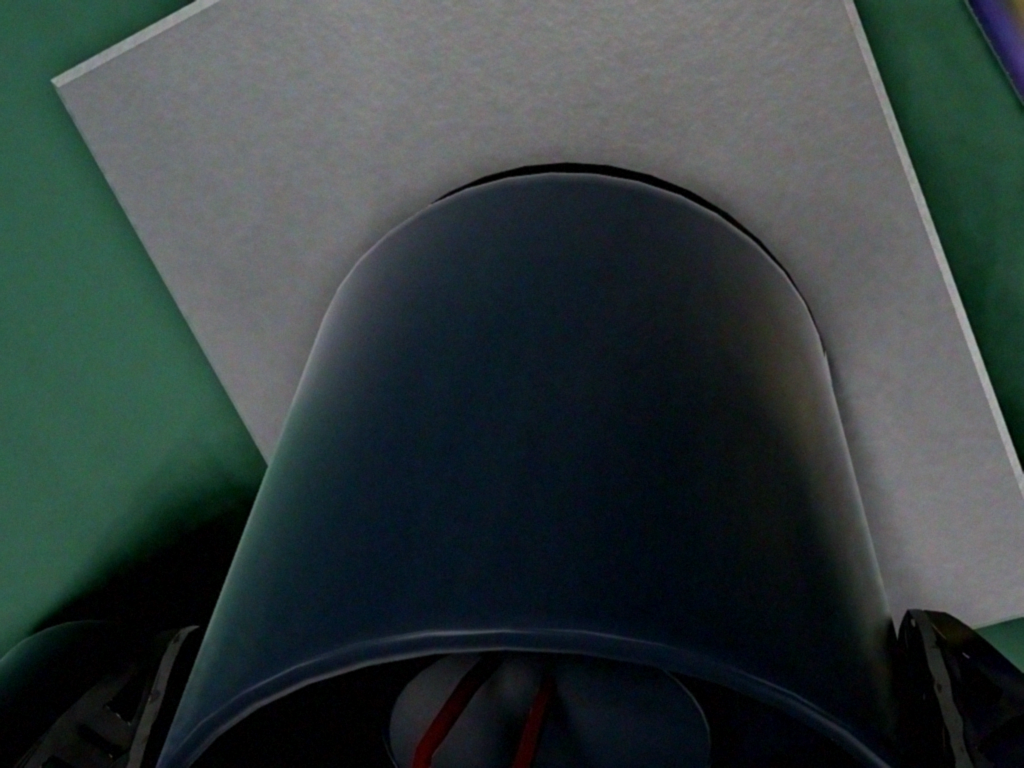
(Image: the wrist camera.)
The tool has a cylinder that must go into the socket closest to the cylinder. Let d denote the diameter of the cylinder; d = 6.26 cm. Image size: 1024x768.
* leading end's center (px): [566, 395]
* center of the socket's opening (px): [574, 411]
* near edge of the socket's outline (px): [661, 178]
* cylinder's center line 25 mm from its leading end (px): [559, 530]
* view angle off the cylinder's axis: 36°
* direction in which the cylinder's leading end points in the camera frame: [0.07, -0.58, 0.81]
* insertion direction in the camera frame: [0.19, -0.38, 0.90]
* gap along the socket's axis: 0.0073 m
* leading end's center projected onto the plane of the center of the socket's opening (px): [574, 373]

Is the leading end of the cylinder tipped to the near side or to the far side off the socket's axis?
near side

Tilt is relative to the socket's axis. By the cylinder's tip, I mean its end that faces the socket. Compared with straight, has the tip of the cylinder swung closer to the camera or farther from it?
closer

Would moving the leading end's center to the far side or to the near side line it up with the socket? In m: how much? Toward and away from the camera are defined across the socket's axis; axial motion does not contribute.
far side, 0.0052 m

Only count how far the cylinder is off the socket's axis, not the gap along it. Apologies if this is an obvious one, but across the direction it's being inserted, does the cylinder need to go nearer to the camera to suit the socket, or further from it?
further

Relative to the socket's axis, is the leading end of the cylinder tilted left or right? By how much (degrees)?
left, 10°

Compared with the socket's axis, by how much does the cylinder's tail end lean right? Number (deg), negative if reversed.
10
